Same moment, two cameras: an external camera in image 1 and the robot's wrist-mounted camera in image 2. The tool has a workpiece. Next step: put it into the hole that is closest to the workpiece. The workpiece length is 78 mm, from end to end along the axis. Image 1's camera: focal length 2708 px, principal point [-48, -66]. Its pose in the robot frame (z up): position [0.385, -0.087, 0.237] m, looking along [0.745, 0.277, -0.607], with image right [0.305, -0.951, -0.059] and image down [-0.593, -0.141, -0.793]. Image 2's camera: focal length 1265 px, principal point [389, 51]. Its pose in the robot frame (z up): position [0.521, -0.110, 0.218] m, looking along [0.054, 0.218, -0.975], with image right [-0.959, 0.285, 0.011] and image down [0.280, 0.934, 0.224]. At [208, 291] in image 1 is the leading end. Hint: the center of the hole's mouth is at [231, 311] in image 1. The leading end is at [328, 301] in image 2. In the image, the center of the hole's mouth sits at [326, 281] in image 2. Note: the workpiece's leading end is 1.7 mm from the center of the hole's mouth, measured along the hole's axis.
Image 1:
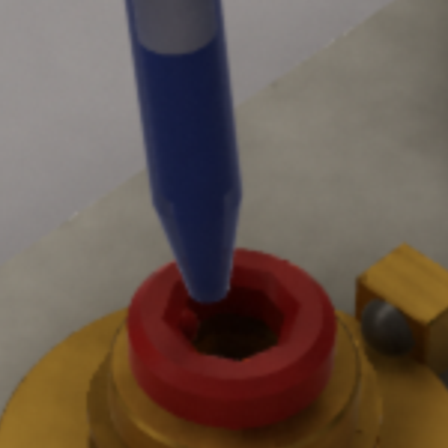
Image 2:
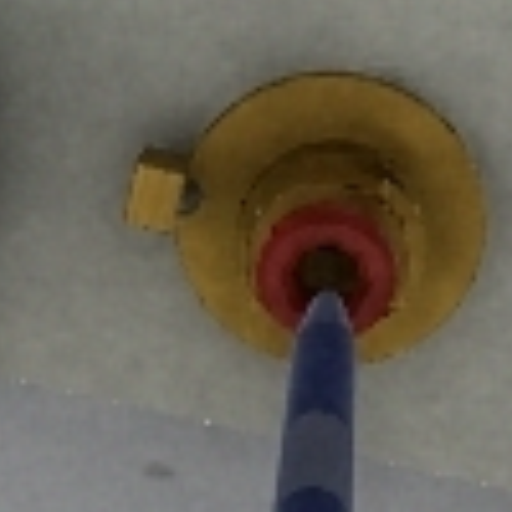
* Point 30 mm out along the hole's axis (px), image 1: [232, 43]
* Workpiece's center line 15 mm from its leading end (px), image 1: [192, 155]
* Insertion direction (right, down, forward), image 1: [0.06, 0.79, 0.61]
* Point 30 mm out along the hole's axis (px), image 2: [315, 397]
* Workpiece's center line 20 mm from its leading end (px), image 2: [321, 394]
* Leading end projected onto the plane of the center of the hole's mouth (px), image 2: [328, 296]
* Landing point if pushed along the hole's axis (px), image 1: [208, 305]
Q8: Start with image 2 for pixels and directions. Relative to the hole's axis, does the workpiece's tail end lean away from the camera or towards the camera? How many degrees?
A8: 6.0° away
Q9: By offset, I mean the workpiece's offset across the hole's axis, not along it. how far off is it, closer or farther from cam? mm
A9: farther, 2 mm
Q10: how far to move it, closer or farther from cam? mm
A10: closer, 2 mm
